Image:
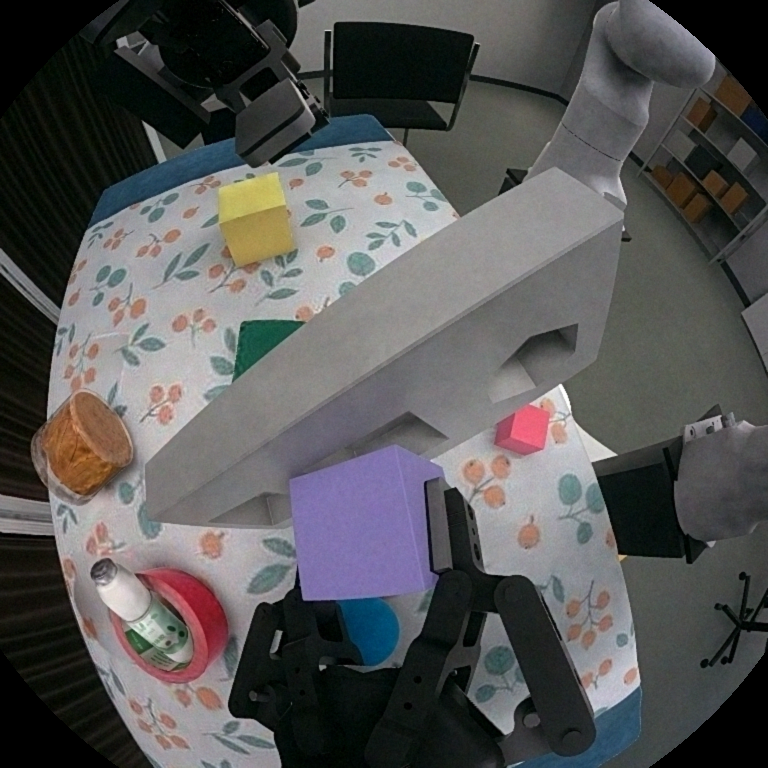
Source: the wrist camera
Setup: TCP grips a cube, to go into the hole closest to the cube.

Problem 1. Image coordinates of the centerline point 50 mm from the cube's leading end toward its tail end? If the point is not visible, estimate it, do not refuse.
(391, 588)
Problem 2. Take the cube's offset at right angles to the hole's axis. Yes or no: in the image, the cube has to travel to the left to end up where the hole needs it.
No
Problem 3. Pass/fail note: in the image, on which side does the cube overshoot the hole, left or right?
Left
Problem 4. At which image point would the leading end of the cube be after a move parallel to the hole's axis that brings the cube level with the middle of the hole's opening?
(366, 463)
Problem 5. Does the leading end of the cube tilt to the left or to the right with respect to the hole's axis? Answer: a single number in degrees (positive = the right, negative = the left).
10
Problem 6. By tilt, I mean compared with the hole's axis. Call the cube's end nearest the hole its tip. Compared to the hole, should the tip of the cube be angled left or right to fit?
Left.
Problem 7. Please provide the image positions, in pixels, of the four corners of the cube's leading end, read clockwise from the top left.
(288, 479), (395, 443), (442, 466), (355, 493)
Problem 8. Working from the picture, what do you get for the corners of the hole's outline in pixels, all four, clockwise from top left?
(300, 472), (408, 410), (450, 438), (365, 483)
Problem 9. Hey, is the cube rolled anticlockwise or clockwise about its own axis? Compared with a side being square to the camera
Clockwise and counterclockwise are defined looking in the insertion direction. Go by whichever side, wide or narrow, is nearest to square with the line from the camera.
anticlockwise
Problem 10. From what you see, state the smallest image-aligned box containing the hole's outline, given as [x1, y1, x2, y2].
[300, 410, 450, 483]
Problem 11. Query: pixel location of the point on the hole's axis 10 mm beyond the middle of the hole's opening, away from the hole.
(390, 475)
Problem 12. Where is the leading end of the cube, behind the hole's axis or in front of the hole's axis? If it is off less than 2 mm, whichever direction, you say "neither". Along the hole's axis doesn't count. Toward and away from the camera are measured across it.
behind
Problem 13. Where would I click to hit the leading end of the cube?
(370, 474)
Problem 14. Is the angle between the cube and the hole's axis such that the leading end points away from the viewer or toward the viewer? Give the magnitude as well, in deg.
toward, 1°
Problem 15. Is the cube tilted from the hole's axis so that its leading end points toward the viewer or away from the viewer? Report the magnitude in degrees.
toward, 1°
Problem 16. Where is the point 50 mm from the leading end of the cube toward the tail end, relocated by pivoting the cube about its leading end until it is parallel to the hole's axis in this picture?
(411, 582)
